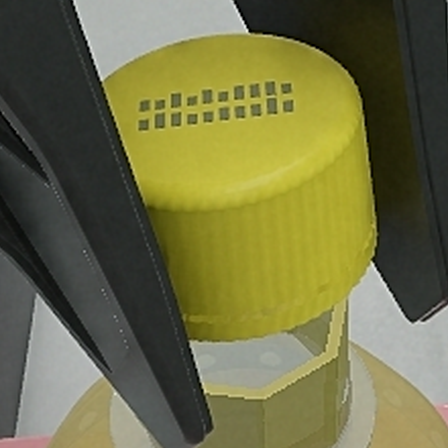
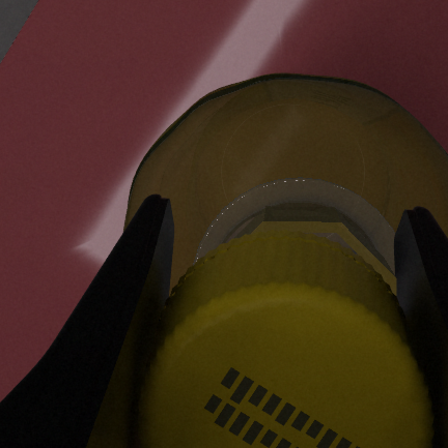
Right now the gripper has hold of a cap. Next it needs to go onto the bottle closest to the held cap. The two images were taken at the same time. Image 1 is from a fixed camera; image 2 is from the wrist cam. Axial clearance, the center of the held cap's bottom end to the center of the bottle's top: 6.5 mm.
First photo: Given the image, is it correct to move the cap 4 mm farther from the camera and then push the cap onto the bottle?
No. That move goes the wrong way. Swing the cap's tail end 5.1° right and 6.5° closer to the camera, pivoting on its leading end. Move the cap 4 mm closer to the camera. Then push it straight on.
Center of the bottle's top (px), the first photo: [237, 310]
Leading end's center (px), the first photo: [238, 245]
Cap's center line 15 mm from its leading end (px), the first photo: [220, 140]
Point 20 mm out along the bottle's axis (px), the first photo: [230, 186]
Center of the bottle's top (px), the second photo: [302, 315]
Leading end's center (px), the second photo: [282, 353]
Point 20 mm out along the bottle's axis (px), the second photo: [305, 358]
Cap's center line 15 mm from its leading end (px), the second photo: [283, 411]
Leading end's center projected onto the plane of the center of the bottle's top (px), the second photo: [282, 339]
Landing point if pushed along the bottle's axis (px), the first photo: [240, 284]
